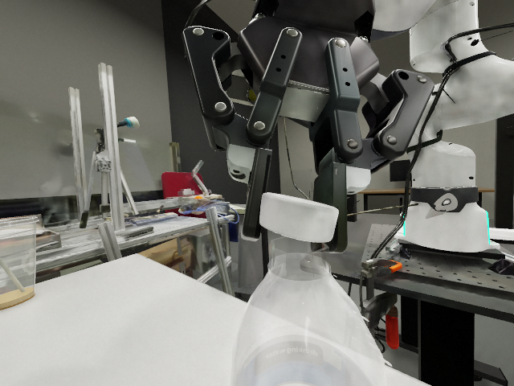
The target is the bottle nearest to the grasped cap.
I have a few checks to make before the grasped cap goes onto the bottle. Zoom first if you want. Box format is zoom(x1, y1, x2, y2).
zoom(230, 160, 370, 300)
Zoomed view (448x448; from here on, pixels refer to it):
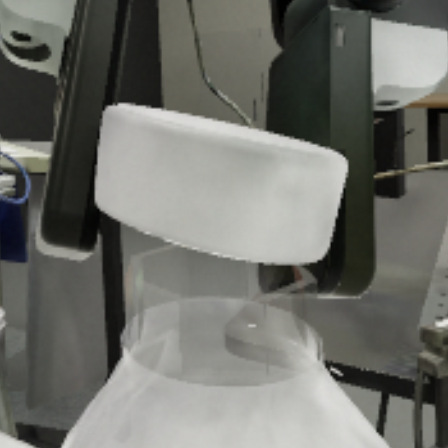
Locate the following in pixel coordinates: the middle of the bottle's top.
[214, 267]
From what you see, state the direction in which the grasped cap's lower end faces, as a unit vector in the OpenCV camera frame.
[-0.20, 0.98, 0.07]
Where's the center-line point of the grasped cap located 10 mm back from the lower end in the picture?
[218, 142]
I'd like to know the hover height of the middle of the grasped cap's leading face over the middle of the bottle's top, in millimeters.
7 mm
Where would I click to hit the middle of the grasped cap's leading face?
[200, 221]
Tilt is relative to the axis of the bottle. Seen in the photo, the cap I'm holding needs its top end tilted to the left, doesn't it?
Yes
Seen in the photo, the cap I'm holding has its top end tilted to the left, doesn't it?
No
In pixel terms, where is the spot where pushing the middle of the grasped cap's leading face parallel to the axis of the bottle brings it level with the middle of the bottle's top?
[203, 272]
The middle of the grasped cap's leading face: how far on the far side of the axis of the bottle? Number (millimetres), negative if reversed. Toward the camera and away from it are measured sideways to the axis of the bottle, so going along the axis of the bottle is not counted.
-2
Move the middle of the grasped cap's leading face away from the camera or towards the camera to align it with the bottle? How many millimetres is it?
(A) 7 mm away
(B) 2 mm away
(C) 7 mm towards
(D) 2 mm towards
B
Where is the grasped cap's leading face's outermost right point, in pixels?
[323, 251]
